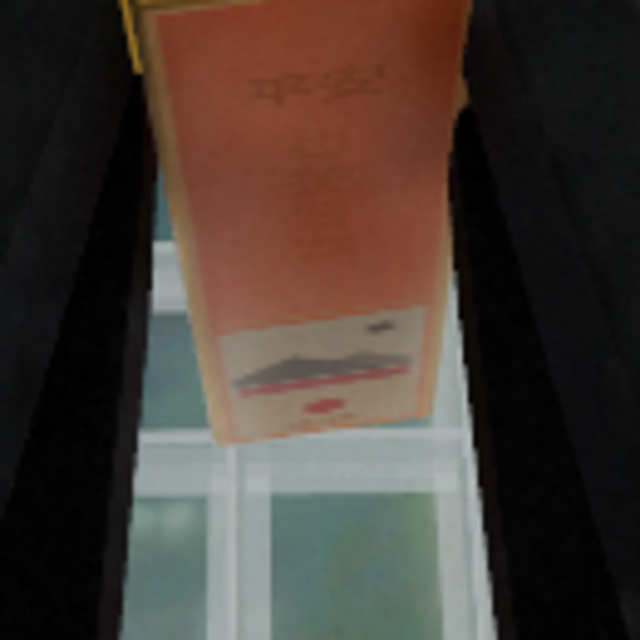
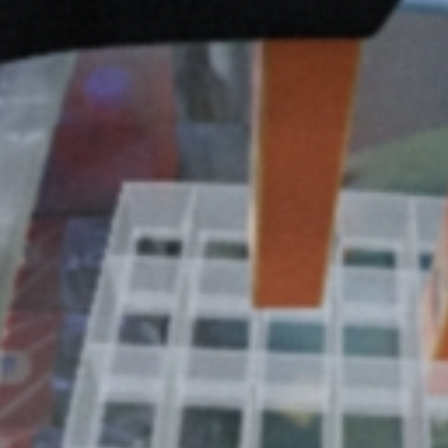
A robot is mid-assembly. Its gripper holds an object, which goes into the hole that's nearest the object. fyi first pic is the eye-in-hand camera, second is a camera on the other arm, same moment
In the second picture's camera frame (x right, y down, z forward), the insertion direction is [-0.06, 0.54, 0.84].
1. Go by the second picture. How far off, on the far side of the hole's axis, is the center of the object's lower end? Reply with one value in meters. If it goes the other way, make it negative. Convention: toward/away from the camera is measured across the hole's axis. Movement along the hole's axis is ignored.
0.003
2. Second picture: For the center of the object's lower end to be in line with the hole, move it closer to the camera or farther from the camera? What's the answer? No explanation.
Closer
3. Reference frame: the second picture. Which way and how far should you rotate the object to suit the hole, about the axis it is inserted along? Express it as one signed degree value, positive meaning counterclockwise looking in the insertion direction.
-7°
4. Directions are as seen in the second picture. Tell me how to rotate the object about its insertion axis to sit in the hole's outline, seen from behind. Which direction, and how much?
Clockwise, 7 degrees
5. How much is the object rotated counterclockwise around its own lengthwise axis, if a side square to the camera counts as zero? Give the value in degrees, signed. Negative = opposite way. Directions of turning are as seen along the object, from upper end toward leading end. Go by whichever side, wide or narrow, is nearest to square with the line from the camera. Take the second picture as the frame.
7
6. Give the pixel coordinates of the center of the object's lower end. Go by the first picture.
(315, 351)
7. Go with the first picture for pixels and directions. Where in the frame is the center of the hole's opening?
(347, 335)
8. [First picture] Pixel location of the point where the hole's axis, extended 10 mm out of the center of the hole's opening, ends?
(345, 301)
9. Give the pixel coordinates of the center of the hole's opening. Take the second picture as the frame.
(298, 307)
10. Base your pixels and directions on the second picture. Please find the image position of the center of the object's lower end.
(283, 268)
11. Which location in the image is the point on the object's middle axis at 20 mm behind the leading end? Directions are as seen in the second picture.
(291, 180)
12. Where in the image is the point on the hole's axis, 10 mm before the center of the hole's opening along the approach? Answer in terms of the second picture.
(301, 269)
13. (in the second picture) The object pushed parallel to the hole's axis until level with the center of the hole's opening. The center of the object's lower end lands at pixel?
(282, 295)
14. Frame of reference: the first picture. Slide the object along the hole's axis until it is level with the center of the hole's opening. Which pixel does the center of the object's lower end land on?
(317, 374)
